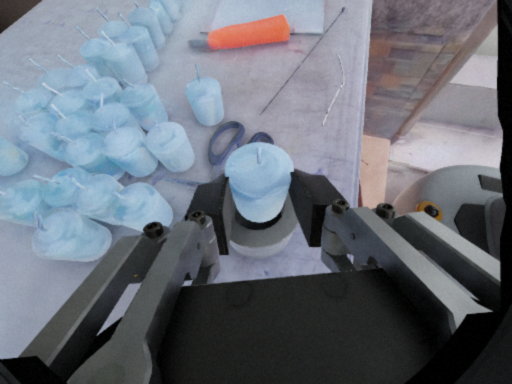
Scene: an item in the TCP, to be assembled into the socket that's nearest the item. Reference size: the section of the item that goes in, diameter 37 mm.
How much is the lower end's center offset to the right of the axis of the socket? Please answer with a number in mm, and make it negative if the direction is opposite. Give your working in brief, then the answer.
Lower end at [259, 201], socket at [257, 202]
Gap along the axis ≈ 3.6 mm
Pushed straight in, it lands at [259, 203]
Its miss has a component of 2.5 px to the right
Scale that way ≈ 1.37 px/mm
Offset = 2.5 / 1.37 = 1.8 mm
Answer: 1.8
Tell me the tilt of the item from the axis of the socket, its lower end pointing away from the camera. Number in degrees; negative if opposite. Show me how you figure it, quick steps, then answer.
Lower end at [259, 201]
50 mm back along its center line: [258, 156]
If it were straight, that would be at [257, 163]
The difference has a component of 7.7 px further from the camera
At about 1.68 px/mm, that's 7.7 / 1.68 = 4.6 mm
Its top leans asin(4.6 / 50) = 5° that way, so its lower end points nearer to the camera
Answer: -5
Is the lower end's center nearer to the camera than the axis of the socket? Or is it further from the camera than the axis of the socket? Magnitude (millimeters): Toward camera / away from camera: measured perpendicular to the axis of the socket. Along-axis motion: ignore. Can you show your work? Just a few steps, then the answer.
Lower end at [259, 201], socket at [257, 202]
Gap along the axis ≈ 3.6 mm
Pushed straight in, it lands at [259, 203]
Its miss has a component of 0.9 px nearer to the camera
Scale that way ≈ 1.28 px/mm
Offset = 0.9 / 1.28 = 0.7 mm
Answer: 0.7 mm nearer
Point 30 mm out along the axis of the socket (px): [255, 184]
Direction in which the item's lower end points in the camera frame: [0.02, 0.50, 0.87]
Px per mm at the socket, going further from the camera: 1.3
